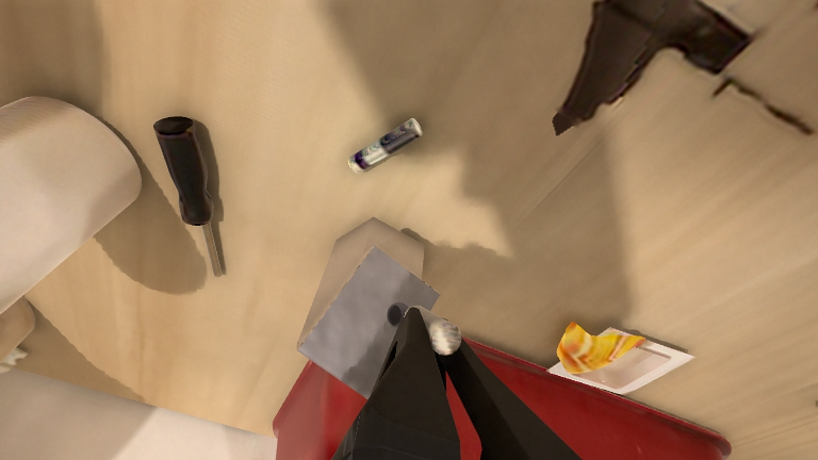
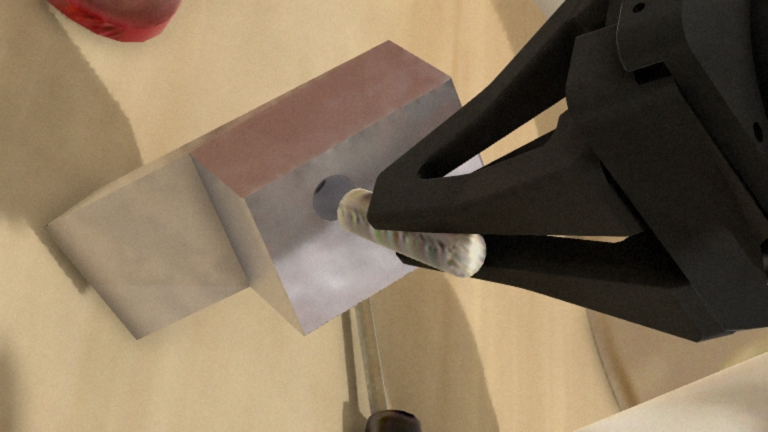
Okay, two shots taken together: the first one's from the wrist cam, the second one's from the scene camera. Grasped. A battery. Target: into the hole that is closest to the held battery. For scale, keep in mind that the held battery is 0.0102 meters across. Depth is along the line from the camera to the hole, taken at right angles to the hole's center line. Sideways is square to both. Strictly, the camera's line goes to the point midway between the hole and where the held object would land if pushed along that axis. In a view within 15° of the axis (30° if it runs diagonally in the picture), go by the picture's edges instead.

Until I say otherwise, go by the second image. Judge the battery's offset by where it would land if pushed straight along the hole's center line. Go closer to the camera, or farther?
Farther.
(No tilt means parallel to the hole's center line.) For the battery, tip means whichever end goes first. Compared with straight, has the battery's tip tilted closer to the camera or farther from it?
Closer to the camera.
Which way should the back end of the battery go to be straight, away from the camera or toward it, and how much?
Toward the camera, 3 degrees.
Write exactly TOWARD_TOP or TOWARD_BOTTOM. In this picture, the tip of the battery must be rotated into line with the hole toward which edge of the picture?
TOWARD_TOP
